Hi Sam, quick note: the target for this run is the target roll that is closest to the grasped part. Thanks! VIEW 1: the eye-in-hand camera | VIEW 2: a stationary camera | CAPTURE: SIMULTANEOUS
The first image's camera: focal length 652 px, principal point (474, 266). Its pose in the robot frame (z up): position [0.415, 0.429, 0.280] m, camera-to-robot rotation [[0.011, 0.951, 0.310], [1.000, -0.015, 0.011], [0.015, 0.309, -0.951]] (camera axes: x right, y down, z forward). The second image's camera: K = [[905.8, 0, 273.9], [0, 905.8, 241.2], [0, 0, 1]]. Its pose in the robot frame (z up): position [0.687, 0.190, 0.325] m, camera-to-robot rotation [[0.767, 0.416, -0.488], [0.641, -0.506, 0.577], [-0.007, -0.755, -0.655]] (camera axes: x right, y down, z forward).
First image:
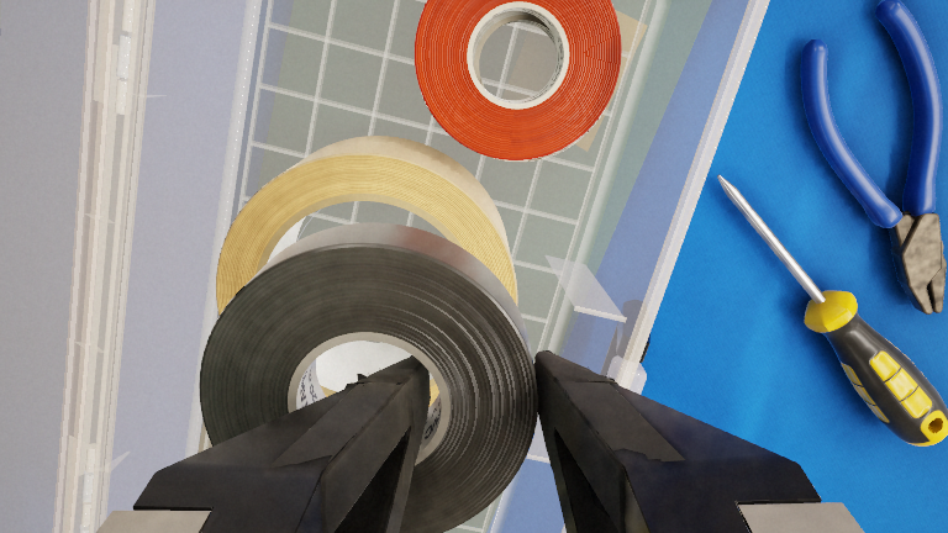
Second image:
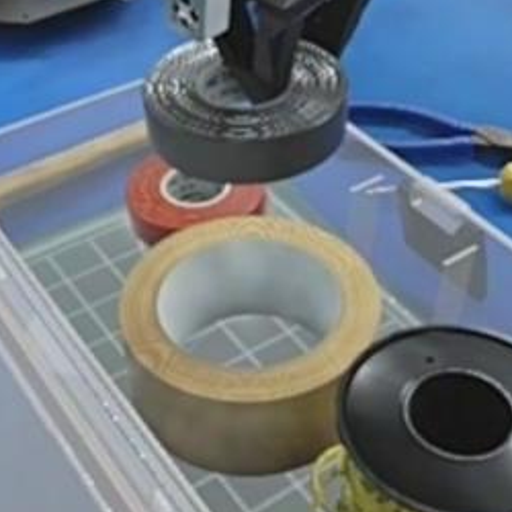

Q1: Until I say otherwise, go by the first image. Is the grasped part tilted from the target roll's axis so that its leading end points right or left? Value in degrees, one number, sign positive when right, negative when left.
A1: 1
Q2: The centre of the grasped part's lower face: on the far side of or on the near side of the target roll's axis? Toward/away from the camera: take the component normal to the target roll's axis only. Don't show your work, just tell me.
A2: near side
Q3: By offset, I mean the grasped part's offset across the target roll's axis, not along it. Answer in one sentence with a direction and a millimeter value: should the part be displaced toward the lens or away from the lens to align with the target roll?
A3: It should be displaced 16 mm away from the lens.
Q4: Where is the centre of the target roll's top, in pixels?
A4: (367, 303)
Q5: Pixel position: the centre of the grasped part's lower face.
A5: (380, 368)
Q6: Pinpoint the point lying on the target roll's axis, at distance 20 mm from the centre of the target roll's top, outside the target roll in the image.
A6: (359, 325)
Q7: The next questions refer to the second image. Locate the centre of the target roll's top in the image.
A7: (249, 298)
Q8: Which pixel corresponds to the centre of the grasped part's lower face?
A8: (247, 125)
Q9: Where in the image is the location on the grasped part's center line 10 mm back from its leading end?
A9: (246, 103)
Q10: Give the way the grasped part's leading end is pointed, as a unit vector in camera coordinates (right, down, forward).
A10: [0.02, 0.75, 0.66]
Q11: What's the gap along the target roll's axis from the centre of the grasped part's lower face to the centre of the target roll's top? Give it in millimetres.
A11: 75 mm
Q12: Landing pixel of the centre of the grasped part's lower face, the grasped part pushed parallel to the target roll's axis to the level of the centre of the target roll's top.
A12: (251, 268)
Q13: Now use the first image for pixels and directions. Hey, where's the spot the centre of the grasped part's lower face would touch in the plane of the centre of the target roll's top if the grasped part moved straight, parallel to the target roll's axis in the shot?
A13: (405, 274)
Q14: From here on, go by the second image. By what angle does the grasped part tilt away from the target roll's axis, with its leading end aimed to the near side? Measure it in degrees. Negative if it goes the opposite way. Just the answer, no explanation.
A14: 0
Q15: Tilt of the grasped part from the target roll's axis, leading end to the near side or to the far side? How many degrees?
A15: 0°
